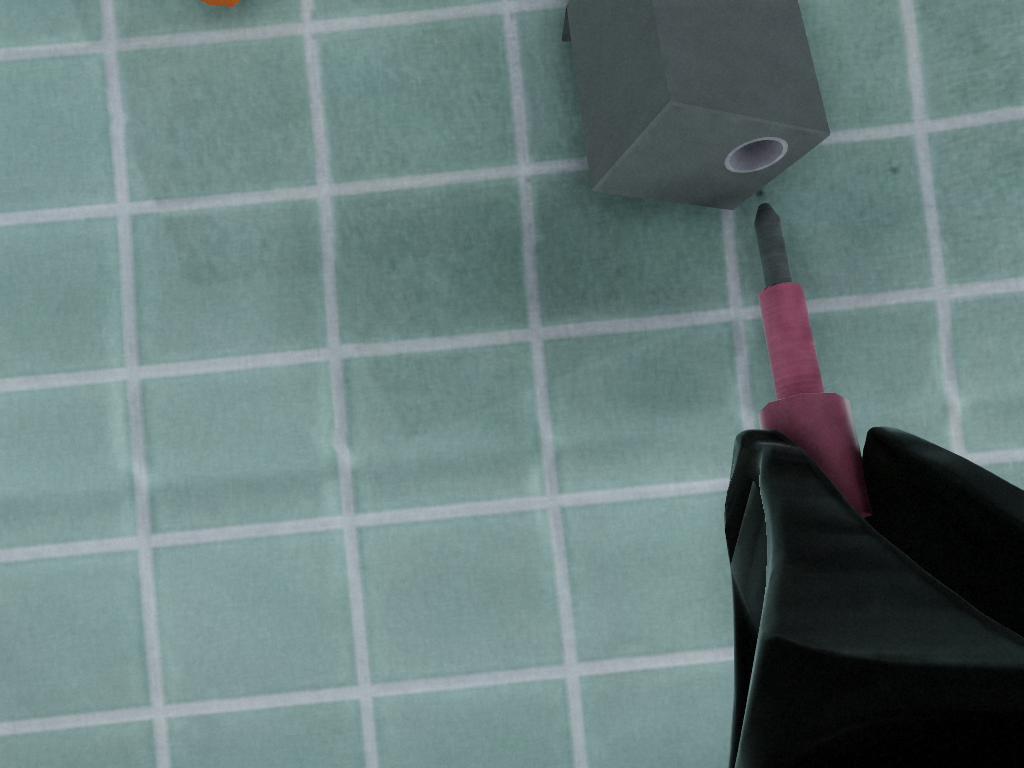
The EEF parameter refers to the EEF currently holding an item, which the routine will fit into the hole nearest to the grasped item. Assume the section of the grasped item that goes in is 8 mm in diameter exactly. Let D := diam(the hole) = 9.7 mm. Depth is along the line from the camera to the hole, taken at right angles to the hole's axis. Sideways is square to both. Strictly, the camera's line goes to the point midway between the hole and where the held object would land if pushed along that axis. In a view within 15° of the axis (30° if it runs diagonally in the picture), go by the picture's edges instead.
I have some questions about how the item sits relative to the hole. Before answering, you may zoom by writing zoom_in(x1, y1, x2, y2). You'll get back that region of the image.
zoom_in(620, 50, 900, 330)
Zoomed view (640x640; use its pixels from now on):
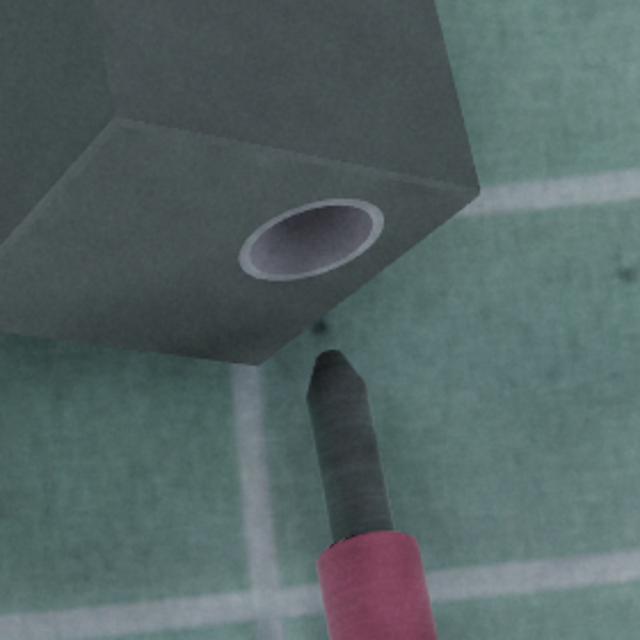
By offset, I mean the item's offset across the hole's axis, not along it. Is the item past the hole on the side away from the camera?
Yes
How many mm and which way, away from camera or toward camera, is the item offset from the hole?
10.0 mm away from the camera.
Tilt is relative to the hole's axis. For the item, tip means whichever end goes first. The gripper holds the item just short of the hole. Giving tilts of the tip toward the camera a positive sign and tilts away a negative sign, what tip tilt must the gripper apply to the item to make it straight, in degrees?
+6°
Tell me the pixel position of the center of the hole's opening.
[310, 241]
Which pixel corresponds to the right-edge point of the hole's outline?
[373, 222]
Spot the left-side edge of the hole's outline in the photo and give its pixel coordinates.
[249, 259]
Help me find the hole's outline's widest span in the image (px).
129
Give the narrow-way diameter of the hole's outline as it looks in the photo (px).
59
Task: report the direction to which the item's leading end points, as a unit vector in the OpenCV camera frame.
[-0.03, -0.94, 0.35]
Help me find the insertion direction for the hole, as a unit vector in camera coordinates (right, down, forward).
[-0.09, -0.96, 0.26]
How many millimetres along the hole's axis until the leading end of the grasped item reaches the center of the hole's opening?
5.4 mm
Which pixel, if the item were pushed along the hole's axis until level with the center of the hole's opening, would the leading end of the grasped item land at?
[317, 299]
